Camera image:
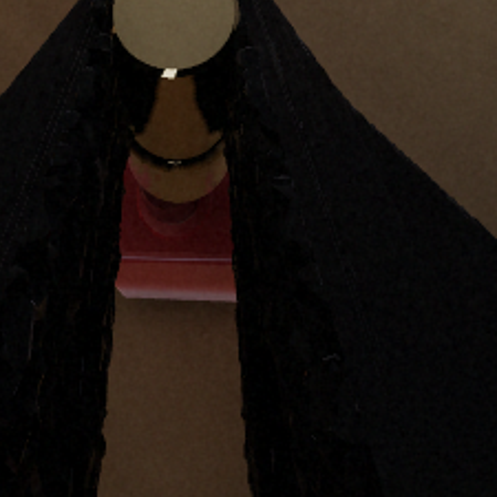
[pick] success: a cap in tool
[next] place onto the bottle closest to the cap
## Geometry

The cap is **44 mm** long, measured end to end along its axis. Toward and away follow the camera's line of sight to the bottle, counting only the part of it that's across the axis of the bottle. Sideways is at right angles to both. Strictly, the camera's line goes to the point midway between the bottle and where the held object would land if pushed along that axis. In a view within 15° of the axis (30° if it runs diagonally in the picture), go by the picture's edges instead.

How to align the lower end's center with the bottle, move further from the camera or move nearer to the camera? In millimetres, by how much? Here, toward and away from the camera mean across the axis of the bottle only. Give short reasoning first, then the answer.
Lower end at x=179, y=142, bottle at x=167, y=178
Gap along the axis ≈ 18.7 mm
Pushed straight on, it lands at x=190, y=178
Its miss has a component of 9.1 px nearer to the camera
Scale that way ≈ 5.97 px/mm
Offset = 9.1 / 5.97 = 1.5 mm
=> Further, 1.5 mm

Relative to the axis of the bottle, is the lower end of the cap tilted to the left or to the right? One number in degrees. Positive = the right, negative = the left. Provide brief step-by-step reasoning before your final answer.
Lower end at x=179, y=142
30 mm back along its center line: x=175, y=61
If it were straight, that would be at x=154, y=61
The difference has a component of 20.0 px to the right
At about 7.85 px/mm, that's 20.0 / 7.85 = 2.5 mm
Its top leans asin(2.5 / 30) = 5° that way, so its lower end points to the left
=> -5

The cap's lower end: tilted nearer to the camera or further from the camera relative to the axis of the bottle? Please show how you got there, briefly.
If it were straight, the cap would be seen about 19° from end-on
It's seen about 18° from end-on
Its top leans 19 - 18 = 1° nearer to the camera, so its lower end points further from the camera
=> Further

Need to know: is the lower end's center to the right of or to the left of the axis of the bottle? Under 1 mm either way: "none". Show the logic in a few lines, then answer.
Lower end at x=179, y=142, bottle at x=167, y=178
Gap along the axis ≈ 18.7 mm
Pushed straight on, it lands at x=190, y=178
Its miss has a component of 21.0 px to the right
Scale that way ≈ 5.65 px/mm
Offset = 21.0 / 5.65 = 3.7 mm
=> Right

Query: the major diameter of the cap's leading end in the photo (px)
114 px

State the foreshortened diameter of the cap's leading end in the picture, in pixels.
107 px

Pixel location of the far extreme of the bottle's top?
x=158, y=149

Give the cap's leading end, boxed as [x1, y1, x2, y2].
[125, 88, 232, 202]

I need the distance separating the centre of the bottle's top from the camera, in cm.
13.8 cm

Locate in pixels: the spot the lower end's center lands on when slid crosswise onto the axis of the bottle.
x=154, y=142

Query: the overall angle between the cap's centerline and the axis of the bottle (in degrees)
5 deg
